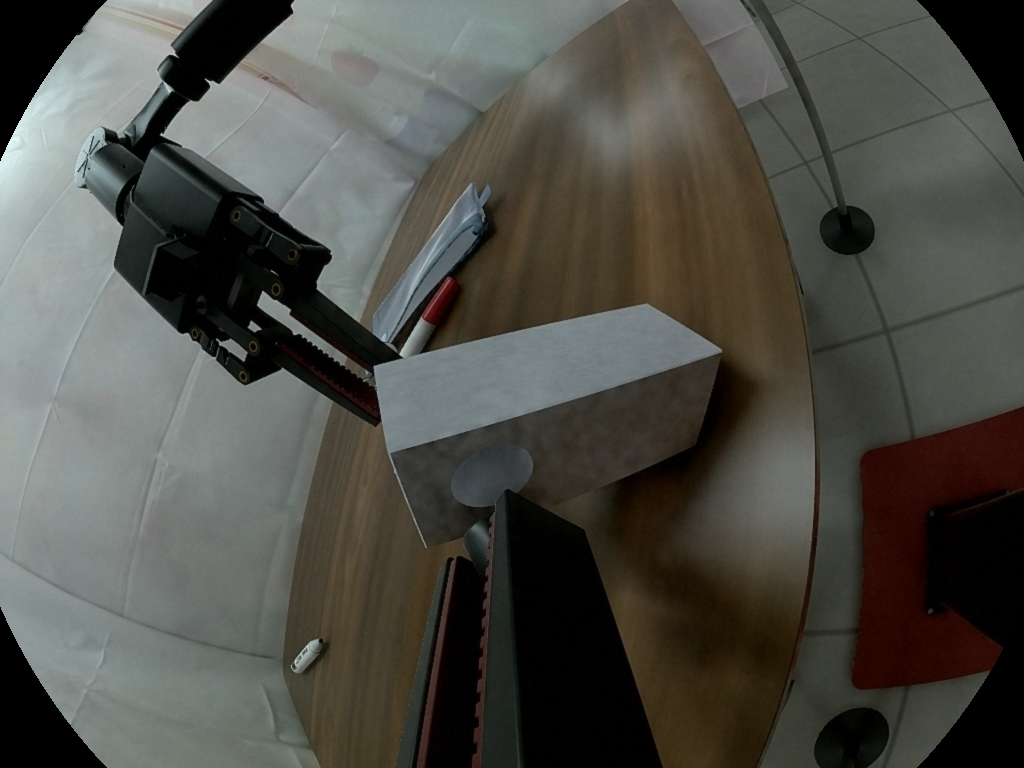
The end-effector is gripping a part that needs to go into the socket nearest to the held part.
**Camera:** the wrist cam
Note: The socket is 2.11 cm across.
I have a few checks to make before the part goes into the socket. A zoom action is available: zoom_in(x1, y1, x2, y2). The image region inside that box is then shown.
zoom_in(360, 400, 560, 600)
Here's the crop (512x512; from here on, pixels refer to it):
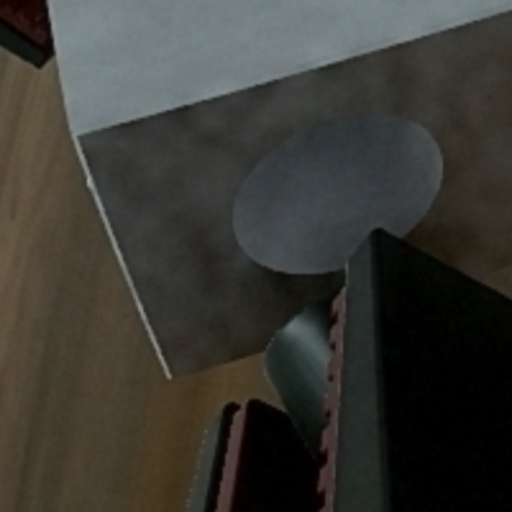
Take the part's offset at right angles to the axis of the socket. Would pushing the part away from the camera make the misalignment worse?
Yes
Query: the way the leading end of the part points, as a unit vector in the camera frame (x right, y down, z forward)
[-0.48, -0.56, 0.67]
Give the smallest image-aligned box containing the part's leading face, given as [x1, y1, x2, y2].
[261, 276, 413, 382]
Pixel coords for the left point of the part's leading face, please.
(264, 372)
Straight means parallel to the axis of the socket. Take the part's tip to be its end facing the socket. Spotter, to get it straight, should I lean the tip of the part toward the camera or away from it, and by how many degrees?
Away from the camera, 7°
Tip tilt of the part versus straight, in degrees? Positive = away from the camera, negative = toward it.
-7°
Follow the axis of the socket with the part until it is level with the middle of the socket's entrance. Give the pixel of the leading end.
(318, 285)
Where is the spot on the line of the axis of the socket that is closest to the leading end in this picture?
(364, 246)
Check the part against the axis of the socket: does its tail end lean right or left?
Right
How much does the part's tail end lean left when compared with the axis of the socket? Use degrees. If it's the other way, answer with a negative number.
-6
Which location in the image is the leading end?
(339, 331)
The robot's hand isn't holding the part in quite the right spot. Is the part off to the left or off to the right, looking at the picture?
It's off to the left.
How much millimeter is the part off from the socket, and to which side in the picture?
6 mm to the left
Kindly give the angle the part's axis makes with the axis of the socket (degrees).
9°
